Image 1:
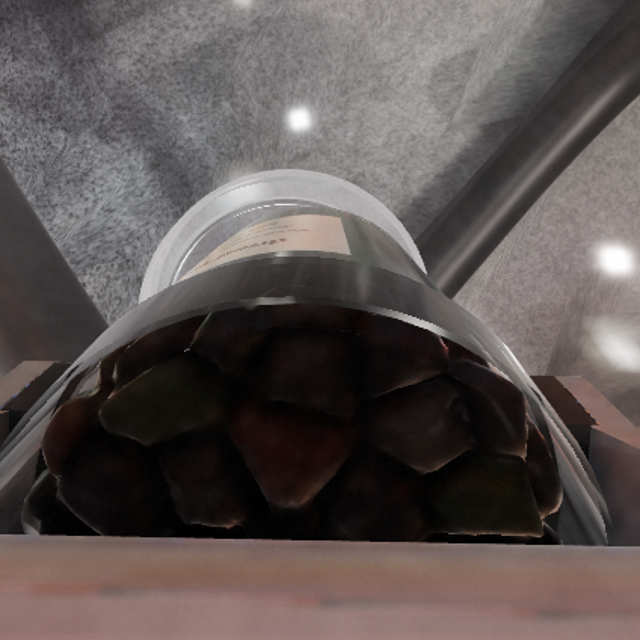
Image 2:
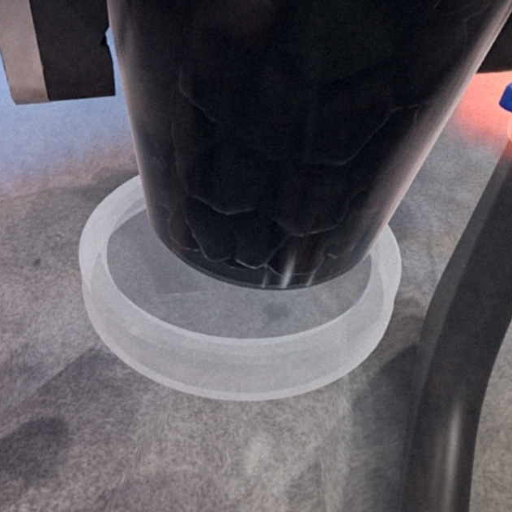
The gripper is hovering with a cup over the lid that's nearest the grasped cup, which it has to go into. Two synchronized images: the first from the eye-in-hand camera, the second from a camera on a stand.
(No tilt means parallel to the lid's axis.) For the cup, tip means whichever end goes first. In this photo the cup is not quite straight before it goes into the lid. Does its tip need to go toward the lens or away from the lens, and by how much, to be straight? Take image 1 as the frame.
Away from the lens, 4°
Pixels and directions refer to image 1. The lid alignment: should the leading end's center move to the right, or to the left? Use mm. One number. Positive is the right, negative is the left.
-6
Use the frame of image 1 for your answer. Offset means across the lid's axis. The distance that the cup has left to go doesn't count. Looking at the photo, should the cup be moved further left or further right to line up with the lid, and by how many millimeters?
Further left, 6 mm
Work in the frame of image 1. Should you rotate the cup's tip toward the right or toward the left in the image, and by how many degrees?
Toward the right, 2°
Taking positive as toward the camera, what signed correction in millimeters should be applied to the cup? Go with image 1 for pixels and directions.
-5 mm
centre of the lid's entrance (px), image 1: [286, 325]
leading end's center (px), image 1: [312, 315]
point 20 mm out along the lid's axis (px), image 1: [276, 365]
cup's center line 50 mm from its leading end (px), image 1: [301, 482]
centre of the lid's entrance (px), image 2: [238, 231]
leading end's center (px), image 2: [261, 207]
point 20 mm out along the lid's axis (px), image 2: [244, 149]
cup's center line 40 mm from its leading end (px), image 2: [292, 17]
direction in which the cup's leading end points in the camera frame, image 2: [-0.05, 0.70, 0.71]
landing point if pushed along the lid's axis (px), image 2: [260, 217]
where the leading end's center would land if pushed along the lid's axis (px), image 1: [313, 311]
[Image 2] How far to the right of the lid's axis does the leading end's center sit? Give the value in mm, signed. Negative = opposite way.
4
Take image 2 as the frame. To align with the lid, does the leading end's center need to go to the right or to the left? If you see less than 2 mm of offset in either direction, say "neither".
left
